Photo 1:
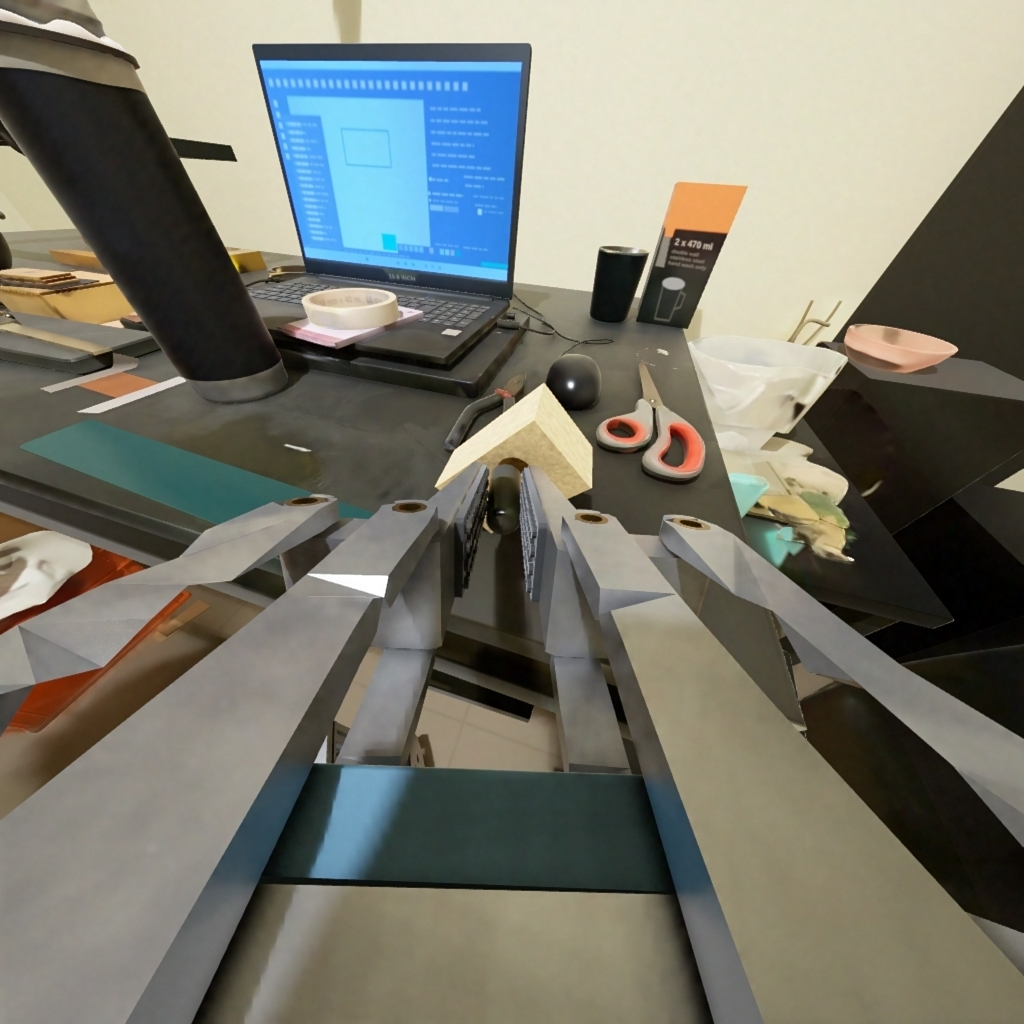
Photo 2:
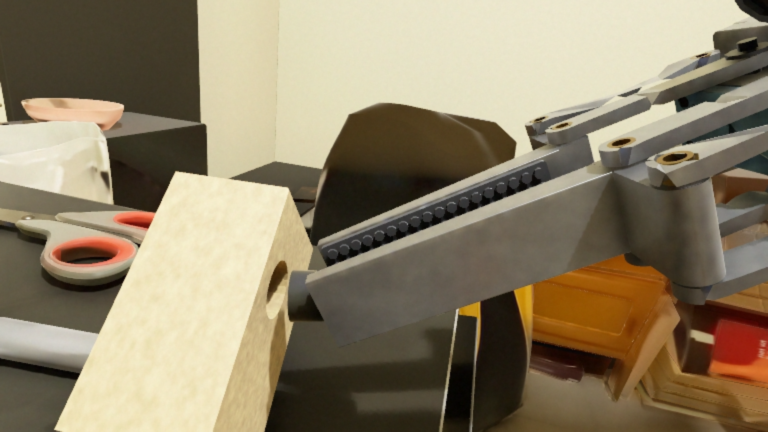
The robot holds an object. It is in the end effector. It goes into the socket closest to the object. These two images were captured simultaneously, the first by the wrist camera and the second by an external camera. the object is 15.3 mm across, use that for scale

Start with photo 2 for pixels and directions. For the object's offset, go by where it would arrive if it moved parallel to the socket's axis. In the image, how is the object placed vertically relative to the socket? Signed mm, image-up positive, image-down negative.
-1.1 mm
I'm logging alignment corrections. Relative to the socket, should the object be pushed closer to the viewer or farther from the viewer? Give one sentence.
It should be pushed farther from the viewer.
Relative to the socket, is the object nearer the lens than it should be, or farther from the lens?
Nearer
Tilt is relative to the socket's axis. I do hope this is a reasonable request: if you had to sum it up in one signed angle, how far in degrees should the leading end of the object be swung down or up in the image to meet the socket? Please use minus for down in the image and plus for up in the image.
+9°
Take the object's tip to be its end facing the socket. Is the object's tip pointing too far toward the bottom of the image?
Yes
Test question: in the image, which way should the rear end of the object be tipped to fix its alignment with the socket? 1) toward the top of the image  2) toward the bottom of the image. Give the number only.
2
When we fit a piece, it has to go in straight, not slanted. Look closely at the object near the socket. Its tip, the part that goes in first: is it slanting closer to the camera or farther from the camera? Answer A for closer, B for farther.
A
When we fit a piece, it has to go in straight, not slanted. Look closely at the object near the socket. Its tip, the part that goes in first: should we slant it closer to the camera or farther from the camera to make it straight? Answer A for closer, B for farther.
B
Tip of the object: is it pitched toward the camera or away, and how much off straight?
Toward, 5°
